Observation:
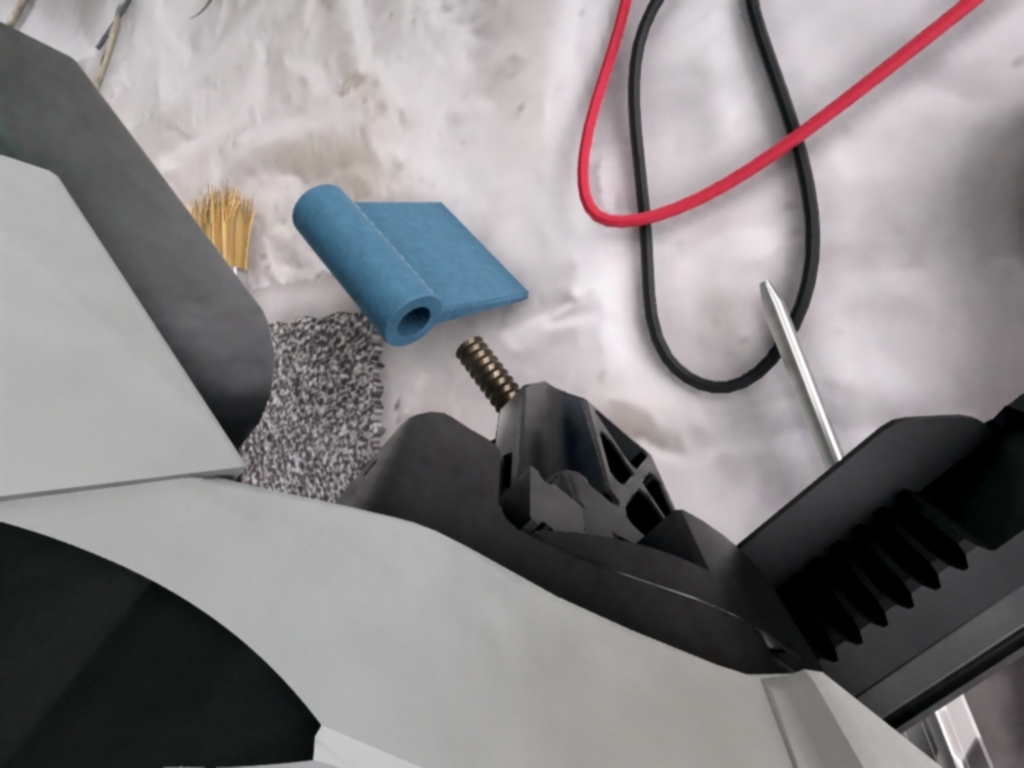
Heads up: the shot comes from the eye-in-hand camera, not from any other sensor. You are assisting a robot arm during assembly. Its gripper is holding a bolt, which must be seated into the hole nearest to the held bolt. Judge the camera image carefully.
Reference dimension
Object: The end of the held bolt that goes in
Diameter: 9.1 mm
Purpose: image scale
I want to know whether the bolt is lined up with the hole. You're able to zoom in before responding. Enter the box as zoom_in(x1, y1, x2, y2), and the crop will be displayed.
zoom_in(380, 230, 550, 400)
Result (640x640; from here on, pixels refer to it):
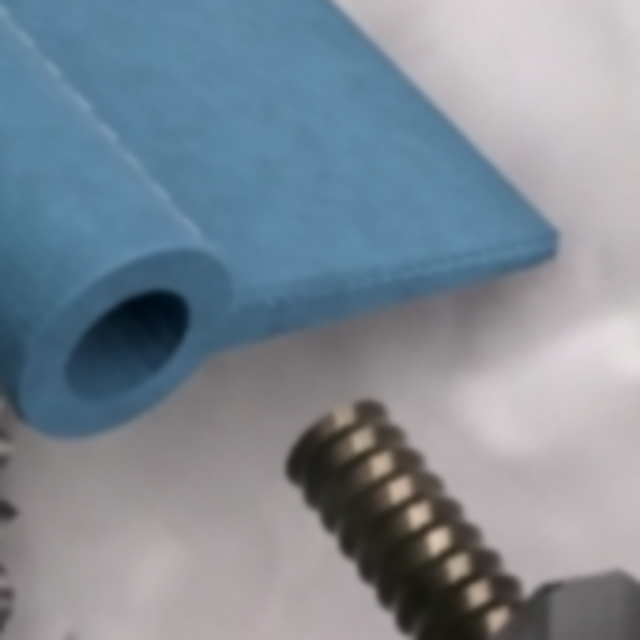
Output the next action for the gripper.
Swing the bolt's tail end 4° right and 5° away from the camera, pivoting on its leading end. Move the bolt 6.5 mm left and 5.0 mm toward the camera. Then slide it straight in.
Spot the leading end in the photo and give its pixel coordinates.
[338, 445]
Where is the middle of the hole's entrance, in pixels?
[128, 346]
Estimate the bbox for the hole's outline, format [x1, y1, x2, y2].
[65, 289, 189, 401]
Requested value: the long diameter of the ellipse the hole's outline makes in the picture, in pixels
146
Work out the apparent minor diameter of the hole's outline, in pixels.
79
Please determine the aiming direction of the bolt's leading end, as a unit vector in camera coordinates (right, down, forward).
[-0.55, -0.72, 0.43]
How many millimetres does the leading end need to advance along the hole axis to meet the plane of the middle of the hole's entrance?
13.5 mm
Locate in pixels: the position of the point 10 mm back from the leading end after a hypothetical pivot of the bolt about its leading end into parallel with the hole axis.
[427, 547]
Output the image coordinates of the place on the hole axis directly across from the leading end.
[242, 482]
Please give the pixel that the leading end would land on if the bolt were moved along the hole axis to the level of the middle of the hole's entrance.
[225, 314]
